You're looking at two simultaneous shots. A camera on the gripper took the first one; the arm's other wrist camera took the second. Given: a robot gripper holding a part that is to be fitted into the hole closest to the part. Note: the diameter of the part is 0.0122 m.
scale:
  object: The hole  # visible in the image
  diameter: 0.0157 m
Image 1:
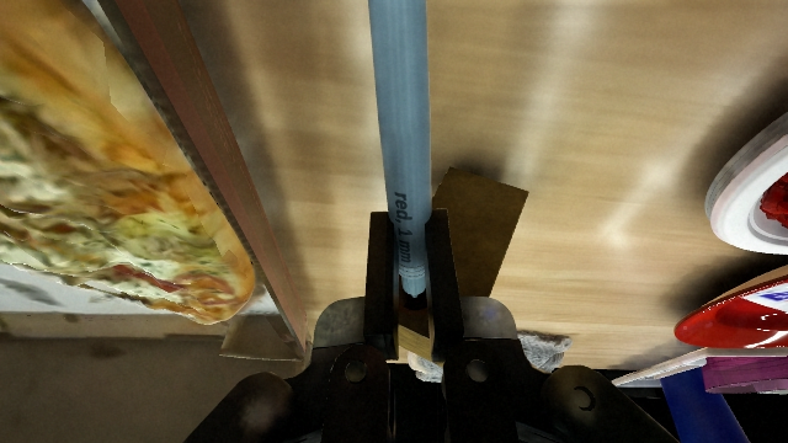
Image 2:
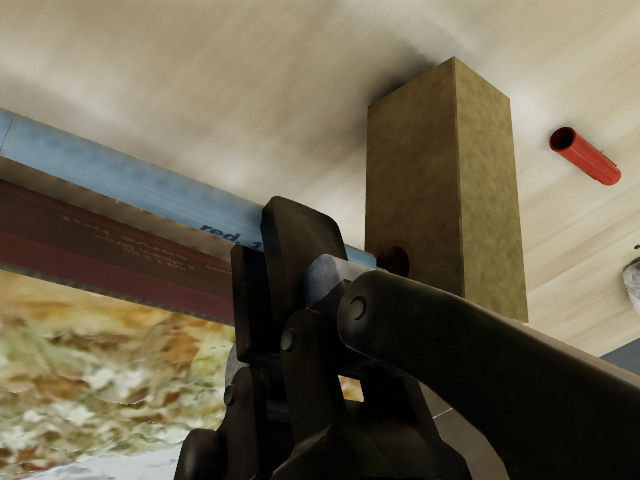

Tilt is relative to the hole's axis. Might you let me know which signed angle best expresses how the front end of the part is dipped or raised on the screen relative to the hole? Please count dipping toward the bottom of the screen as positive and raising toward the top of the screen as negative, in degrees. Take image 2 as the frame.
+3°
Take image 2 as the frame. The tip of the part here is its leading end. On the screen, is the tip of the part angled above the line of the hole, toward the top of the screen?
No
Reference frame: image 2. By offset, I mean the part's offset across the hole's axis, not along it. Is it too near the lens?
Yes
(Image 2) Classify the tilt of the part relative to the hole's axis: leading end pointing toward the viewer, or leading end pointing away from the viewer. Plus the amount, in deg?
4 degrees toward
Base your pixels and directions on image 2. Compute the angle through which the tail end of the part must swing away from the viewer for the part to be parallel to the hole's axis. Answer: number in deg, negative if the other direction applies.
-4
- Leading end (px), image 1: [415, 295]
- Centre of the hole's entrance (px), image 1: [415, 291]
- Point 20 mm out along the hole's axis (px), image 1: [414, 269]
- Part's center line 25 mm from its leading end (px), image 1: [412, 261]
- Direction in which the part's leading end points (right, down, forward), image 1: [0.08, 0.63, 0.77]
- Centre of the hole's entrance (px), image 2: [390, 269]
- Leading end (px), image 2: [388, 275]
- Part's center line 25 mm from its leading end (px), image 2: [326, 252]
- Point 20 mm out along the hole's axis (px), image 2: [345, 256]
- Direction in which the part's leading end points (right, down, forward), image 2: [0.79, 0.30, 0.53]
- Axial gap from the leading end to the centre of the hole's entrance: 2.6 mm
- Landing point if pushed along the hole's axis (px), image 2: [393, 276]
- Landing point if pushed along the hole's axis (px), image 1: [415, 298]
